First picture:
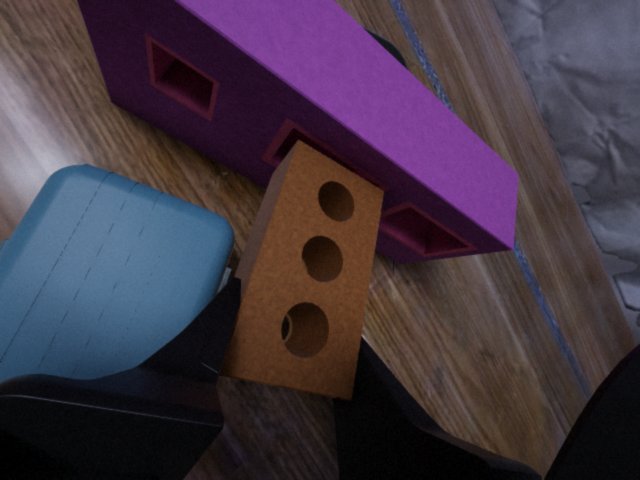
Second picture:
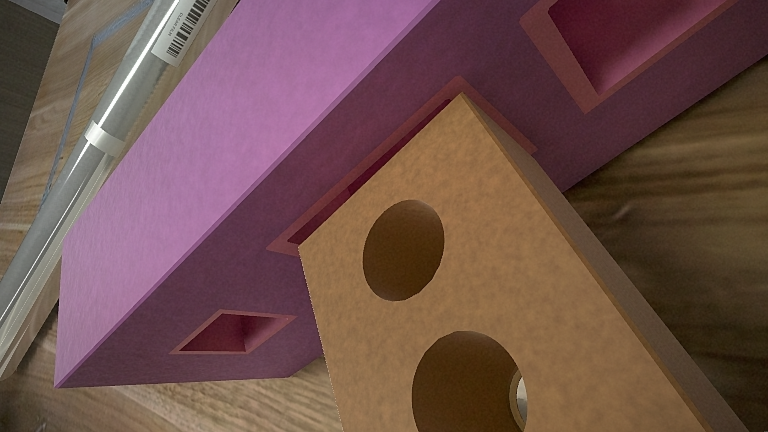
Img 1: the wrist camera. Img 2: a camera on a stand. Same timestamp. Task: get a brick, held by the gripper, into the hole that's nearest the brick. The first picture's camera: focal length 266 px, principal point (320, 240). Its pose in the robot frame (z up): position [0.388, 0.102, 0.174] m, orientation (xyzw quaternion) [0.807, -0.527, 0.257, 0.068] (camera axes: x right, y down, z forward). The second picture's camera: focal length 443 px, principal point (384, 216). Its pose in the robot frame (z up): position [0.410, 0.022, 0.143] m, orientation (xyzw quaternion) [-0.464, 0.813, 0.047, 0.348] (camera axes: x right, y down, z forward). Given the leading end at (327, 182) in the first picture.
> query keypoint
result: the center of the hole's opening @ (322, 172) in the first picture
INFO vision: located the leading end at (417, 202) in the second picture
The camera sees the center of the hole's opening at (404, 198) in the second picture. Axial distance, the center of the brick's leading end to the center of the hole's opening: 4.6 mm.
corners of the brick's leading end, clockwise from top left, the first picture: (298, 138), (384, 190), (347, 212), (272, 173)
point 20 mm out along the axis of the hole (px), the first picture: (310, 203)
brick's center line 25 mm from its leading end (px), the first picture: (316, 221)
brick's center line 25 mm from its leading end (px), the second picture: (459, 287)
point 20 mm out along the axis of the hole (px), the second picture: (434, 264)
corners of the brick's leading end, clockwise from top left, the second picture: (296, 246), (460, 89), (534, 159), (388, 276)
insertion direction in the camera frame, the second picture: [-0.33, -0.79, 0.52]
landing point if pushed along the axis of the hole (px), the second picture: (410, 187)
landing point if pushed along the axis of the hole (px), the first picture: (329, 175)

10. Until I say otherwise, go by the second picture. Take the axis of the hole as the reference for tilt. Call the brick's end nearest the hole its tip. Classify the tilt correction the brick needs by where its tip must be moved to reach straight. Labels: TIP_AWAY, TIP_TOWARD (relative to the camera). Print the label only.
TIP_TOWARD

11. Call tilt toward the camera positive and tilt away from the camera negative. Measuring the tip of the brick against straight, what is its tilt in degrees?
-6°

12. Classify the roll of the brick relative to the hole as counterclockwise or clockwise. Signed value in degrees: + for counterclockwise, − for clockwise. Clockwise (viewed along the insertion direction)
0

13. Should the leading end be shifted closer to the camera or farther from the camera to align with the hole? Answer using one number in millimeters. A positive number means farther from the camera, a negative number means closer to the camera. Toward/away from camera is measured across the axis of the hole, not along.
3

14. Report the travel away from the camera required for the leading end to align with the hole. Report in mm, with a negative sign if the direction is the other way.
3
